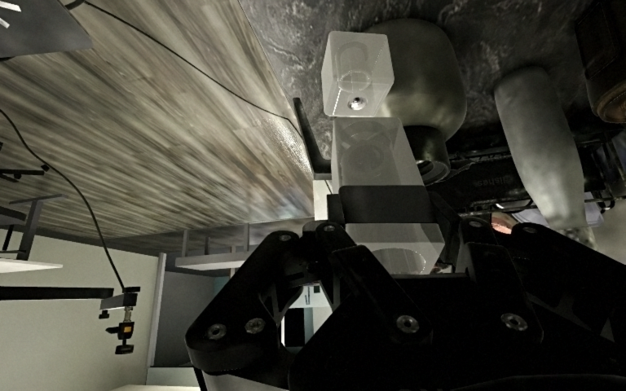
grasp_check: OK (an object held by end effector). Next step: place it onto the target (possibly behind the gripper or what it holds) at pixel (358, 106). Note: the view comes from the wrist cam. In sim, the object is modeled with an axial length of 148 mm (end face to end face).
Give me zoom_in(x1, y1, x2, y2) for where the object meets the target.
zoom_in(290, 70, 430, 210)
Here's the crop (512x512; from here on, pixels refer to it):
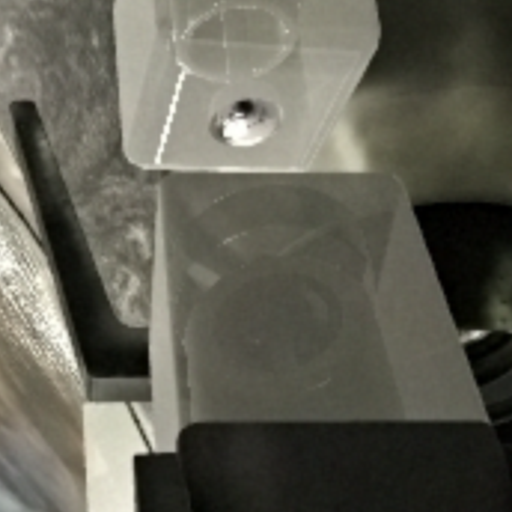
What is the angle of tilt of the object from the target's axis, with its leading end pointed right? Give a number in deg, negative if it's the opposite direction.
-2
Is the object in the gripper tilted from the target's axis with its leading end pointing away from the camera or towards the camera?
Away
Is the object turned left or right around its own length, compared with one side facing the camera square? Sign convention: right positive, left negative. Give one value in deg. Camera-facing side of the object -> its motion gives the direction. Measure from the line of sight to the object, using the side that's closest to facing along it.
+15
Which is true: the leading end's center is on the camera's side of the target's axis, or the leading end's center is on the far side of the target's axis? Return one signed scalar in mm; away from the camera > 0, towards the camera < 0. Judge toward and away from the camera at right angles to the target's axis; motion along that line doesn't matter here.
-0.3
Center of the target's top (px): [247, 134]
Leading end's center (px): [266, 269]
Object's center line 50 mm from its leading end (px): [300, 444]
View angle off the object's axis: 38°
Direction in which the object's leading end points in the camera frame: [0.00, -0.73, 0.68]
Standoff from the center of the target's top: 33.5 mm
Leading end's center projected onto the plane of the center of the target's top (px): [250, 133]
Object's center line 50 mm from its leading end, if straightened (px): [294, 501]
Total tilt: 24°
